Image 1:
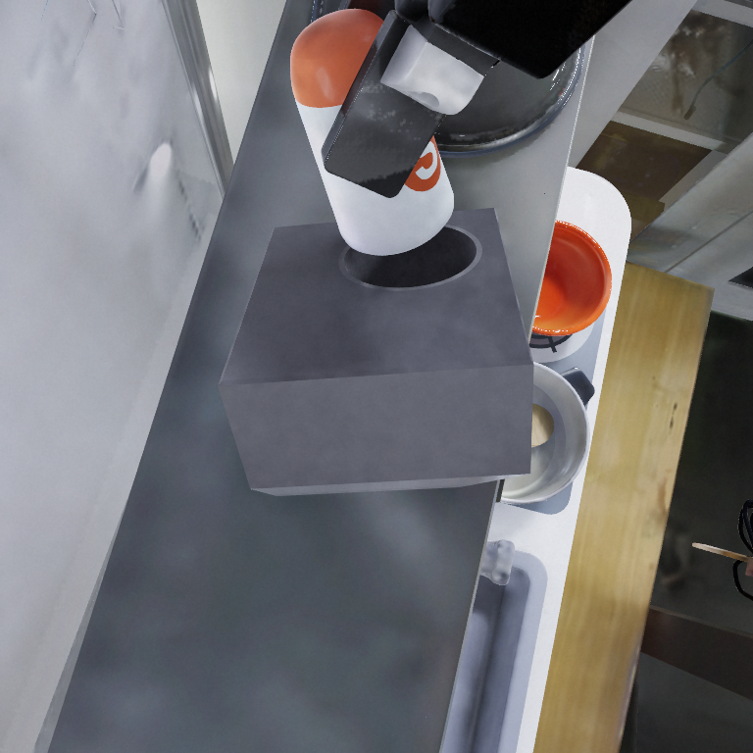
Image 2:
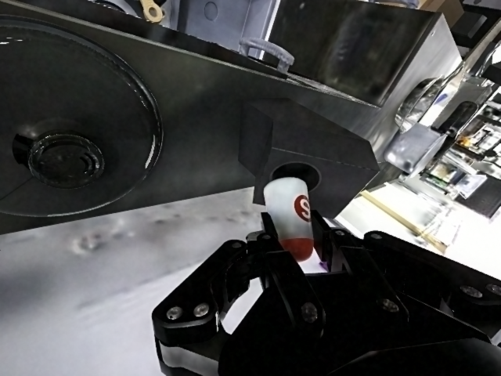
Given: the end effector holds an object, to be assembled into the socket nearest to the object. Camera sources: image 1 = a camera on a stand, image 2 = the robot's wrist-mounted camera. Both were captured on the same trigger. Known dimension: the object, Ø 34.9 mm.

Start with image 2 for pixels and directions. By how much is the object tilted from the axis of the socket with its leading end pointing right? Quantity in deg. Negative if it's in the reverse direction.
-8

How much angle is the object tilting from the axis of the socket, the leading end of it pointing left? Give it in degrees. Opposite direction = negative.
8

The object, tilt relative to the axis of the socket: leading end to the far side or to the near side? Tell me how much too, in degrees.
Near side, 14 deg

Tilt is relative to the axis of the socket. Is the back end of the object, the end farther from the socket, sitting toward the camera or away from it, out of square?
Away from it

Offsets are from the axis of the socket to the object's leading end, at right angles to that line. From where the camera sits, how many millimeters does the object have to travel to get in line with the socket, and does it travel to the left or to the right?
9 mm, to the right

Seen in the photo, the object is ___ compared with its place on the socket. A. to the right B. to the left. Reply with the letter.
B
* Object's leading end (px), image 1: [399, 220]
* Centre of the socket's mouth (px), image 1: [409, 253]
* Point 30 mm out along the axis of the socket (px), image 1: [400, 153]
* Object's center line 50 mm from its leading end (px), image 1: [343, 60]
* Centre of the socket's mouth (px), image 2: [294, 179]
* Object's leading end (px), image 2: [284, 186]
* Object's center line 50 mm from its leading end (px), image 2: [293, 248]
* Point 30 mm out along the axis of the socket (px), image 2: [295, 209]
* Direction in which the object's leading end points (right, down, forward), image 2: [-0.06, -0.89, 0.45]
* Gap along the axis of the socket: 7 mm
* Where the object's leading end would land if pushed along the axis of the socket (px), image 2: [284, 179]
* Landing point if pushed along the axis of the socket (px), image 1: [401, 242]

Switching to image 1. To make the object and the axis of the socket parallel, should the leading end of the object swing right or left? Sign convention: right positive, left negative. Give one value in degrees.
-11

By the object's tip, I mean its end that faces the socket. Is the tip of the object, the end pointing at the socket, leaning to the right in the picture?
Yes
